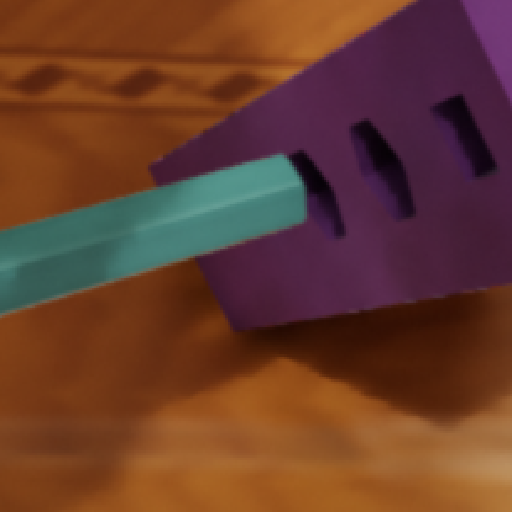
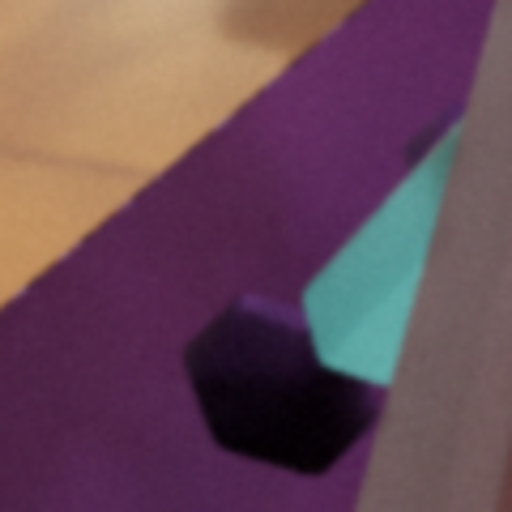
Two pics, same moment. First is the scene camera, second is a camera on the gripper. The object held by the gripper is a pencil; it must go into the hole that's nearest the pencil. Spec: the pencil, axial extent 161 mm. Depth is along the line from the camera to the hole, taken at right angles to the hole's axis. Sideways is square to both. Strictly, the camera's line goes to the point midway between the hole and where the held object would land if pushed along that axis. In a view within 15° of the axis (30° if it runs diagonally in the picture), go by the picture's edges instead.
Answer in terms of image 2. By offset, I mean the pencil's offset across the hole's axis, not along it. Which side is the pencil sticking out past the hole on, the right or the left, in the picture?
right

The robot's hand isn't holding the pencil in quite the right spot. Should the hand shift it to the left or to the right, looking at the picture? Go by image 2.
It should shift it to the left.

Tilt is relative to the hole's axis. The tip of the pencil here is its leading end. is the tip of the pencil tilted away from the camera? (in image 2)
yes

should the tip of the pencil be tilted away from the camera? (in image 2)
no

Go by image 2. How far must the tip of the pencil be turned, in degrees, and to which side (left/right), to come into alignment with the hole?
6.5 degrees, right

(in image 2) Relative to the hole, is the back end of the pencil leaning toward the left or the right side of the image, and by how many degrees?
Toward the right side, 6.5 degrees
